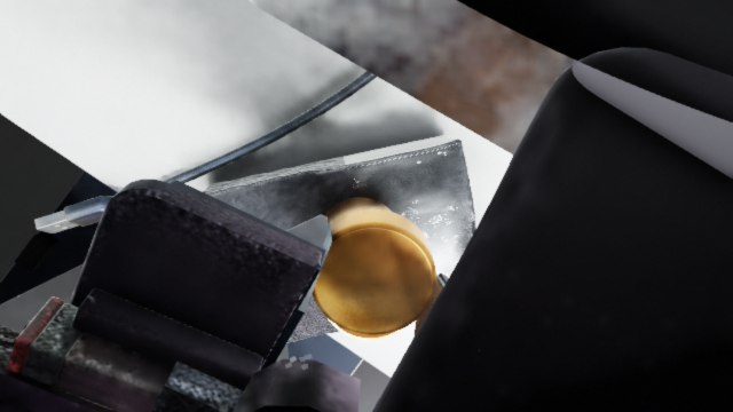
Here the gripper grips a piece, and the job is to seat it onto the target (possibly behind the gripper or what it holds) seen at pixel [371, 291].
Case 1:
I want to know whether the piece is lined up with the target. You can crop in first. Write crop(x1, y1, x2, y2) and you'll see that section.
crop(200, 112, 500, 412)
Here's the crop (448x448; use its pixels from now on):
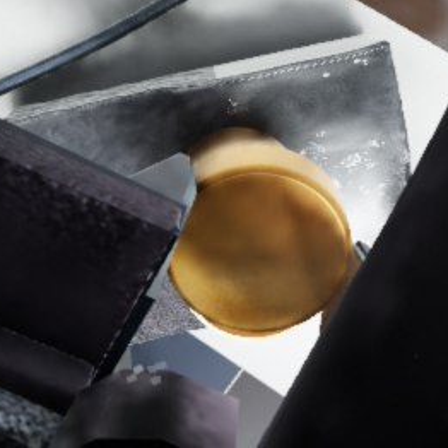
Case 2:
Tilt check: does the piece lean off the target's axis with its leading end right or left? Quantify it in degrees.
right, 6°
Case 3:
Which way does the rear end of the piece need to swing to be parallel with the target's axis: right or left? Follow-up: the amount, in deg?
right, 6°
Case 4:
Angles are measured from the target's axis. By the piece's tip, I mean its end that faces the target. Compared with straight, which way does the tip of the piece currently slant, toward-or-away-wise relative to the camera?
Toward the camera
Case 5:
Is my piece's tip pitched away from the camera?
No.
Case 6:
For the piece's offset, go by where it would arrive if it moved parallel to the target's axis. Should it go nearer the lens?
No
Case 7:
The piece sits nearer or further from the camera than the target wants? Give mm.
Nearer, 9.8 mm.
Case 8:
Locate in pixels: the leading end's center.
(257, 227)
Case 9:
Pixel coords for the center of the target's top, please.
(256, 268)
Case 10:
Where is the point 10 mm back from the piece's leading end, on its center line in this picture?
(257, 253)
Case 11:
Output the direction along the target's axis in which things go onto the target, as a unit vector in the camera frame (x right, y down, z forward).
[-0.07, -0.20, 0.98]
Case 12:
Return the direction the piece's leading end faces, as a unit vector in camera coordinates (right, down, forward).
[0.00, -0.36, 0.93]
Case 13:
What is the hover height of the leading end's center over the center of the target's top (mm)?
5.6 mm
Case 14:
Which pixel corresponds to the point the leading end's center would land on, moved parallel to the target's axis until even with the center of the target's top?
(254, 219)
